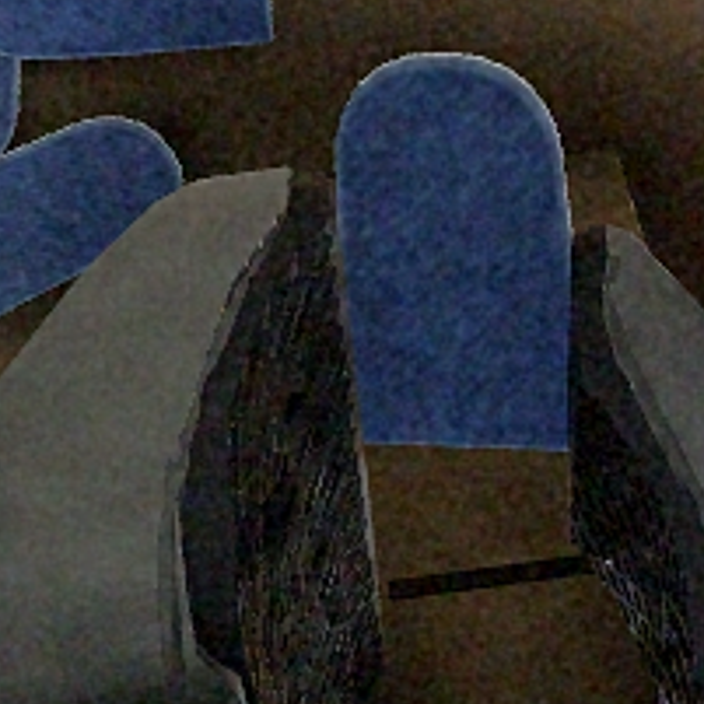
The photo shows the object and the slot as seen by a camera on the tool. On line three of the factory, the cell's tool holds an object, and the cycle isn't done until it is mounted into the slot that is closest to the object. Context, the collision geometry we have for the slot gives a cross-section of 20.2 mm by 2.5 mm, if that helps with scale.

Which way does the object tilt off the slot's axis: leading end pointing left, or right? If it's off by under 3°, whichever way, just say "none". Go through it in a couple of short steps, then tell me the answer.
Leading end at x=470, y=441
30 mm back along its center line: x=446, y=135
If it were straight, that would be at x=444, y=135
The difference has a component of 2.3 px right
At about 12.9 px/mm, that's 2.3 / 12.9 = 0.2 mm
Its tail end leans asin(0.2 / 30) = 0° that way
Answer: none
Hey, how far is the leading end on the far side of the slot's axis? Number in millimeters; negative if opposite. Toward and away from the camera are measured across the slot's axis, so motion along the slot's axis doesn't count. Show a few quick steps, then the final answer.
Leading end at x=470, y=441, slot at x=499, y=576
Gap along the axis ≈ 17.4 mm
Pushed straight in, it lands at x=484, y=597
Its miss has a component of 19.1 px toward the camera
Scale that way ≈ 8.37 px/mm
Offset = 19.1 / 8.37 = 2.3 mm
Answer: -2.3
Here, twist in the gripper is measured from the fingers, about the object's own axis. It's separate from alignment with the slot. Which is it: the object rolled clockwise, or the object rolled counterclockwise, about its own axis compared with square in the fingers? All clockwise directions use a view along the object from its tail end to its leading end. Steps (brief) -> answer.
Across its leading end, its midline runs from x=358, y=437 to x=584, y=446
Square in the fingers, that would run from x=356, y=452 to x=584, y=431
So it's rolled about 11° clockwise
Answer: clockwise
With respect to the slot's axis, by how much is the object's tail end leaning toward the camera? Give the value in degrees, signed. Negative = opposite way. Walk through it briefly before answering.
If it were straight, the object would be seen about 50° from end-on
It's seen about 50° from end-on
Its tail end leans 50 - 50 = 0°
Answer: 0
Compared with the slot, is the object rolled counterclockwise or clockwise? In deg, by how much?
clockwise, 13°
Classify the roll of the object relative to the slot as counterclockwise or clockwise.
clockwise
